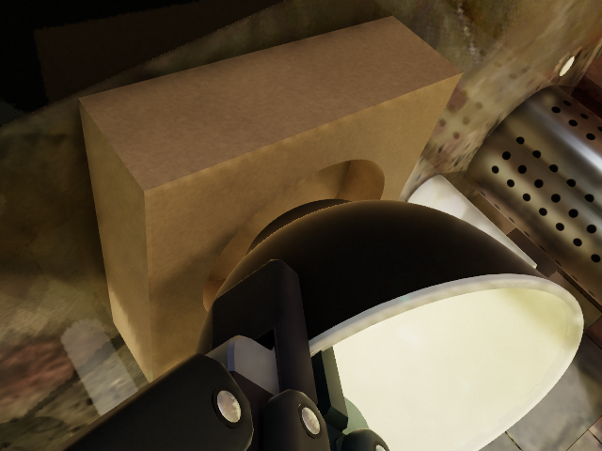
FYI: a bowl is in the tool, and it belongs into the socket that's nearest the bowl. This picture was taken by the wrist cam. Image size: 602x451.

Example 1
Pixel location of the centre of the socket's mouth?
(299, 244)
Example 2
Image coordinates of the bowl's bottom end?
(312, 254)
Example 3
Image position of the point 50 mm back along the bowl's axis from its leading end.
(371, 371)
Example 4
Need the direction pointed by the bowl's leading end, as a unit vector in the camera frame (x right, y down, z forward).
[-0.33, -0.65, 0.68]
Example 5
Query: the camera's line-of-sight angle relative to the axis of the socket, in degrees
68 degrees
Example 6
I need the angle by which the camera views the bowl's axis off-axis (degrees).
51 degrees
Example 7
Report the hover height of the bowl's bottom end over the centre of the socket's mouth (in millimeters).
15 mm
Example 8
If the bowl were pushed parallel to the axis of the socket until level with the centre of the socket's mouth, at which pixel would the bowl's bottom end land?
(288, 226)
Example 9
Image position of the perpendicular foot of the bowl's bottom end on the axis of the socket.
(321, 271)
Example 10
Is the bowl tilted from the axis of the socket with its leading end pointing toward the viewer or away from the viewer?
Away
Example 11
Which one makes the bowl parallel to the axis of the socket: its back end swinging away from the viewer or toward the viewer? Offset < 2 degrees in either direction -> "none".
Away
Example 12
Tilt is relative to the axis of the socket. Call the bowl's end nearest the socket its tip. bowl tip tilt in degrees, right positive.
10
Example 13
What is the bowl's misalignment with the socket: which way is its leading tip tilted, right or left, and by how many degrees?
Right, 10 degrees
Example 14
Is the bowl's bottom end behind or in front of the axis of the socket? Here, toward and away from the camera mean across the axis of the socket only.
In front
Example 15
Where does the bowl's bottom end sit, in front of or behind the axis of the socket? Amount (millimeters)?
In front, 21 mm
